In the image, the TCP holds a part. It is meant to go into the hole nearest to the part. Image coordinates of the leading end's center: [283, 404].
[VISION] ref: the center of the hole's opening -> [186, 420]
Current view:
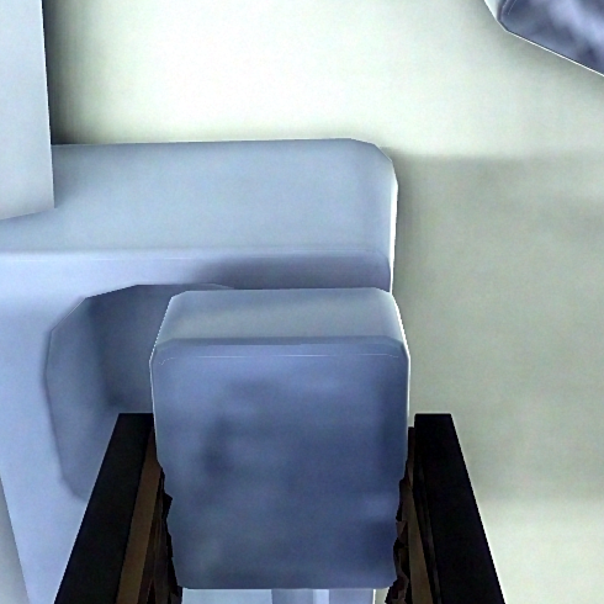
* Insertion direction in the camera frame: [0.03, -0.57, 0.82]
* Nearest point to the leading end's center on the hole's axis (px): [181, 463]
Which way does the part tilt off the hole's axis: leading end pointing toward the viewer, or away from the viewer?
Away
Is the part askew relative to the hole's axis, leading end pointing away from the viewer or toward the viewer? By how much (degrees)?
Away, 11.2°
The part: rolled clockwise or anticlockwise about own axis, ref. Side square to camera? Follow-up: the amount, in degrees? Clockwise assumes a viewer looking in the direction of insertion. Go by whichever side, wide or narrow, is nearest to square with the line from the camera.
Anticlockwise, 3.0°
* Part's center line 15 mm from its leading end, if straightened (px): [284, 486]
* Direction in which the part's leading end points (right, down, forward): [0.05, -0.39, 0.92]
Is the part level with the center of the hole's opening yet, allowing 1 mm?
No
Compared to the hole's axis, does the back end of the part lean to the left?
Yes
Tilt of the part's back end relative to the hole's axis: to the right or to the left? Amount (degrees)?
Left, 2.0°
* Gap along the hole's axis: 9 mm
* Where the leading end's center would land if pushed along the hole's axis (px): [283, 363]
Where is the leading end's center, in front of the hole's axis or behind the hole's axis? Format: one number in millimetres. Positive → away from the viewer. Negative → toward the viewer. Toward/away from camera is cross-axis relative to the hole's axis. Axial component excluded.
-11
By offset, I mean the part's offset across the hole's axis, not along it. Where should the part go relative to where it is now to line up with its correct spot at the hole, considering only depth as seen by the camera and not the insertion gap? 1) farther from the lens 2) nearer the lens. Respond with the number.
1
